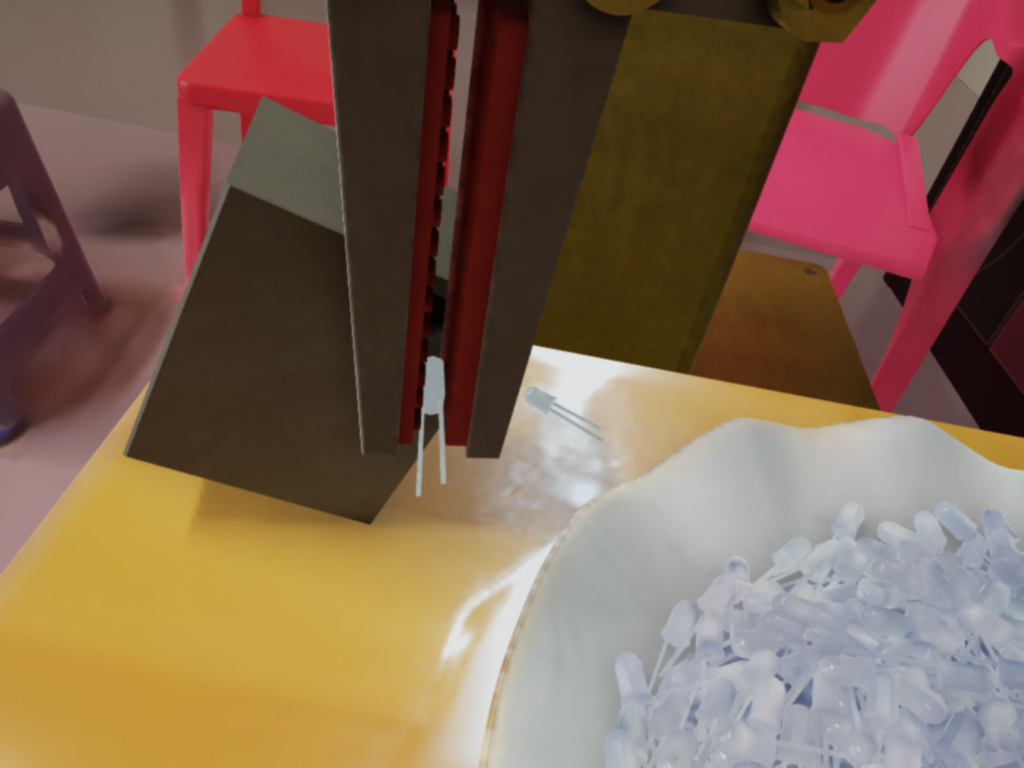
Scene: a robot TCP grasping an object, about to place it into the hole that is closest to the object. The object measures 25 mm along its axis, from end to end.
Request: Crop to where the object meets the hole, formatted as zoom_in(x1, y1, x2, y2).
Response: zoom_in(220, 150, 610, 540)
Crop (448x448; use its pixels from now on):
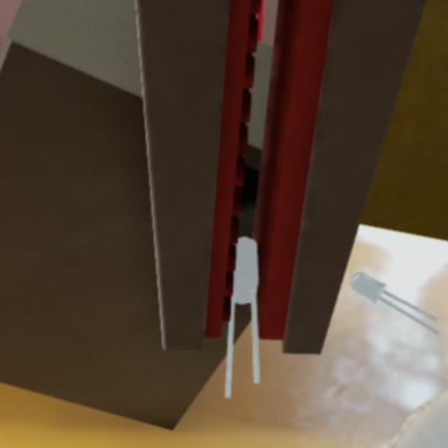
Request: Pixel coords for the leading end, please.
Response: (243, 242)
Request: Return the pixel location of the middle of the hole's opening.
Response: (240, 188)
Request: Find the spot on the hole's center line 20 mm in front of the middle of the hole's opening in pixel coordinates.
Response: (242, 273)
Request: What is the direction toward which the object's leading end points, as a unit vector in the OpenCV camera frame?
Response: [-0.06, -0.71, 0.70]
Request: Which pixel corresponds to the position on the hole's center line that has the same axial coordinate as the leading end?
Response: (242, 278)
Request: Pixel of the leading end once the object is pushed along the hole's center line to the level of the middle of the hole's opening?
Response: (242, 154)
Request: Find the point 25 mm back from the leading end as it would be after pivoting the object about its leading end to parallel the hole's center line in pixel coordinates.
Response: (246, 384)
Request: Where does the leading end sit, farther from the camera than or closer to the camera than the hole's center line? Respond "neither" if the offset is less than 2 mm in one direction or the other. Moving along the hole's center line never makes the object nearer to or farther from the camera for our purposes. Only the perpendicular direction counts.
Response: Closer
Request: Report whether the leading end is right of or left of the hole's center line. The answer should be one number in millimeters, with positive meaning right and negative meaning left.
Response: 0
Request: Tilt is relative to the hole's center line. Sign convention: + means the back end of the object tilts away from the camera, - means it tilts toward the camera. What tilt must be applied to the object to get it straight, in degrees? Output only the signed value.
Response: -4
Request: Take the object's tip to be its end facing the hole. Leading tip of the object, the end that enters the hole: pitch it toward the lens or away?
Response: Away
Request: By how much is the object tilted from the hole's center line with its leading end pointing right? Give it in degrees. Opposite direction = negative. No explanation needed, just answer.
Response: 1
